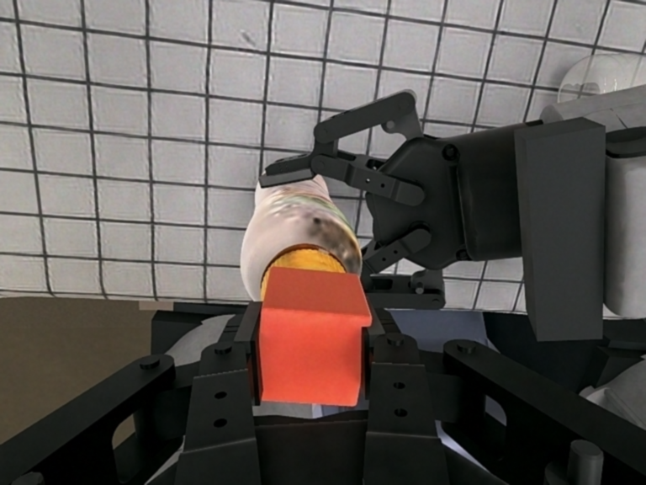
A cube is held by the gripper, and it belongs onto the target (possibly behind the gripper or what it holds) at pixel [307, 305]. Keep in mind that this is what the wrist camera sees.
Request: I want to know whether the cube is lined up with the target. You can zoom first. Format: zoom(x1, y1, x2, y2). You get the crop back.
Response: zoom(220, 240, 400, 420)
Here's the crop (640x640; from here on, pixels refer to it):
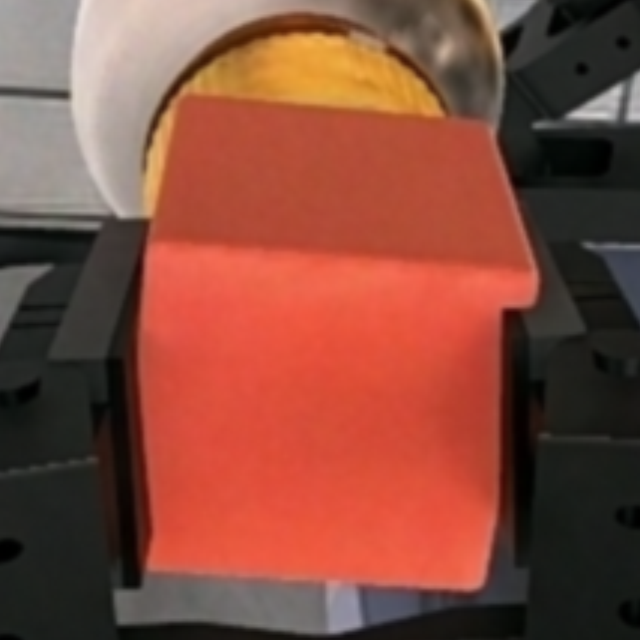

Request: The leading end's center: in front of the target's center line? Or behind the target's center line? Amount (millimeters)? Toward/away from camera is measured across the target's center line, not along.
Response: 0 mm

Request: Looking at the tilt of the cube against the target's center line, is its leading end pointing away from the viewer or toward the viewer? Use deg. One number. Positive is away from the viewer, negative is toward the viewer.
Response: 1

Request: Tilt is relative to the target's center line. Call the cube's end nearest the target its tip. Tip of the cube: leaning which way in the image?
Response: Right

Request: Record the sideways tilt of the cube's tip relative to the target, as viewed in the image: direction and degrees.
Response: Right, 3°

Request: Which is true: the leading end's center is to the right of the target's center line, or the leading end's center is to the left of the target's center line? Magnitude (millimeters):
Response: 1 mm right

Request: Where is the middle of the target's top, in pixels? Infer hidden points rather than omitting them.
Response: (310, 234)

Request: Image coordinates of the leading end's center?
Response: (319, 244)

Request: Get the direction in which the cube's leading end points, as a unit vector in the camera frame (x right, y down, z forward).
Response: [-0.05, -0.33, 0.94]

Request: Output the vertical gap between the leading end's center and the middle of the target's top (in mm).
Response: 2

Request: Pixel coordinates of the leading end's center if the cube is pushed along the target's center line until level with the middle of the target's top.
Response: (317, 234)

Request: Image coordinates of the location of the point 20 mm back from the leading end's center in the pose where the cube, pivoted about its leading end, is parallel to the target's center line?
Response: (333, 342)
